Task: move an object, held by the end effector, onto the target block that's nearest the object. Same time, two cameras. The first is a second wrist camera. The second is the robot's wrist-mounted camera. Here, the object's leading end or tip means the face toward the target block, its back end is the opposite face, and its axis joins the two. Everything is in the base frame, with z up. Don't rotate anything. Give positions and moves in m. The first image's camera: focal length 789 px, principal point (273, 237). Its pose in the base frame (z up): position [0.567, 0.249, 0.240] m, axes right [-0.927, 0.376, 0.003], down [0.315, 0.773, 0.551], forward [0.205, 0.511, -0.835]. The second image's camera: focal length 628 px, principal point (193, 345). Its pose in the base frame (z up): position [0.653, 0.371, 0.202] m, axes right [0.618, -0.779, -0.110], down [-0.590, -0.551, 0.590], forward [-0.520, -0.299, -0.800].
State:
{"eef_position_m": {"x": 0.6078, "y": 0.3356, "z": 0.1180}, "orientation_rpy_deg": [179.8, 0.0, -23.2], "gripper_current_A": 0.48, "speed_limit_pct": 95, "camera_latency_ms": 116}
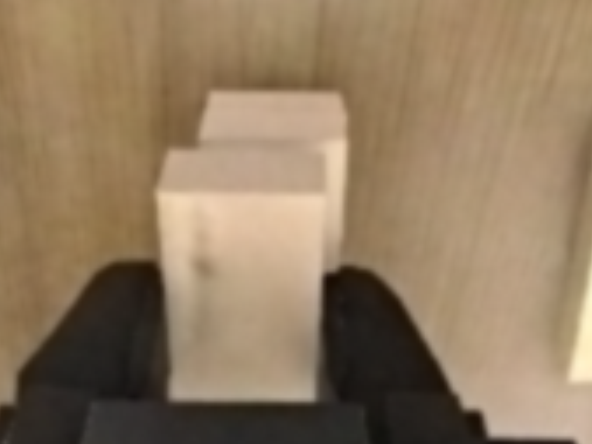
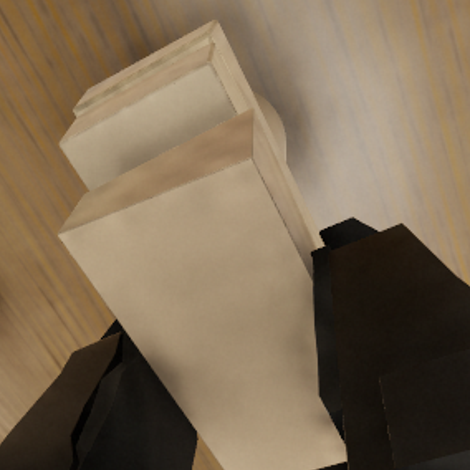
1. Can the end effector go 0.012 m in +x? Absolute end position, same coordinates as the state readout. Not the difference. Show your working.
Now at {"x": 0.6078, "y": 0.3356, "z": 0.1180}
Move by {"x": 0.0120, "y": 0.0000, "z": 0.0000}
x: 0.6078 + 0.0120 = 0.6198
y: 0.3356 + 0.0000 = 0.3356
z: 0.1180 + 0.0000 = 0.1180
So: {"x": 0.6198, "y": 0.3356, "z": 0.1180}

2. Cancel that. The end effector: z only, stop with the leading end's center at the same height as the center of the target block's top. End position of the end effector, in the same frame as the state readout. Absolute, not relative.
{"x": 0.6078, "y": 0.3356, "z": 0.1024}

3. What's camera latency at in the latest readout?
116 ms
